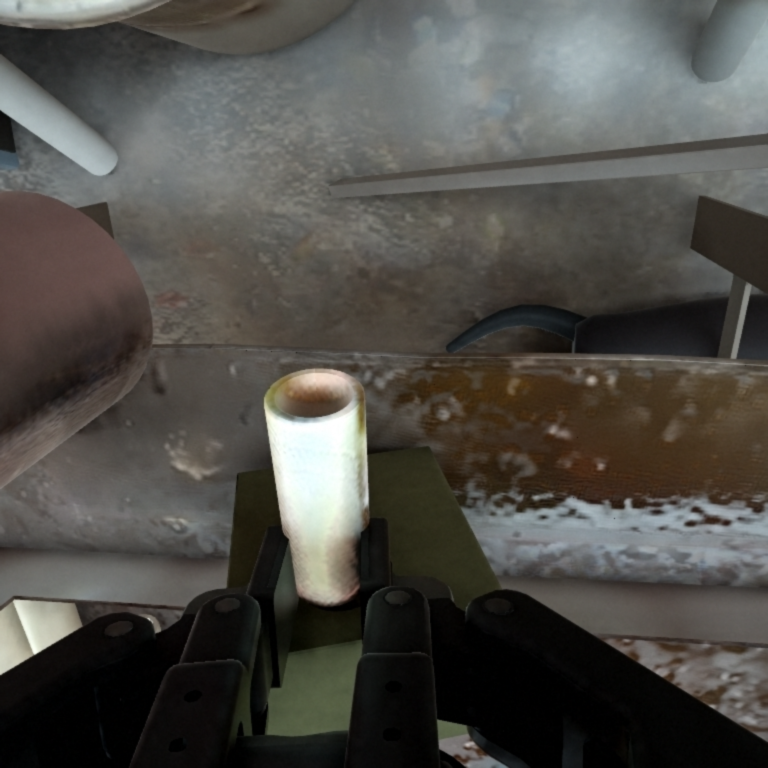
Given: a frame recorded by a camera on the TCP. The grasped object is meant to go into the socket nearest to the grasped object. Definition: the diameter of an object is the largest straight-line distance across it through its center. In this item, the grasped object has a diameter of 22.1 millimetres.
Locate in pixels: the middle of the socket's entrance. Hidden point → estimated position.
(342, 580)
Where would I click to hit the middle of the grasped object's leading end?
(330, 573)
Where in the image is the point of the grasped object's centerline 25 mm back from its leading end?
(324, 507)
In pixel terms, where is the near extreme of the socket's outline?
(346, 610)
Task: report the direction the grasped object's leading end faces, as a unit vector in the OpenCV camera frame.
[0.01, 0.83, 0.55]
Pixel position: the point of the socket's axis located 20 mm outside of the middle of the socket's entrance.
(335, 519)
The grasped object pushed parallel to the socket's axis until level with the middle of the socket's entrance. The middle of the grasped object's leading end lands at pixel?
(331, 582)
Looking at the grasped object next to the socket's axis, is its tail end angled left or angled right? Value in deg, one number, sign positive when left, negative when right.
-1
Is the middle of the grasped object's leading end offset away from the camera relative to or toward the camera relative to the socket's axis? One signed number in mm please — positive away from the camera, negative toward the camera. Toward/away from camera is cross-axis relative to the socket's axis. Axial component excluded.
-0.2
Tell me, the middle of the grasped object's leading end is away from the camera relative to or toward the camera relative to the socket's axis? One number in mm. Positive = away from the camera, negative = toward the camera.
-0.2
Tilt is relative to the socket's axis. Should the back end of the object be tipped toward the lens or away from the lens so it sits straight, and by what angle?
Away from the lens, 11°
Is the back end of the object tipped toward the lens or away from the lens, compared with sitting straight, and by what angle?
Toward the lens, 11°
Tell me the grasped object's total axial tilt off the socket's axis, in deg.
11 degrees
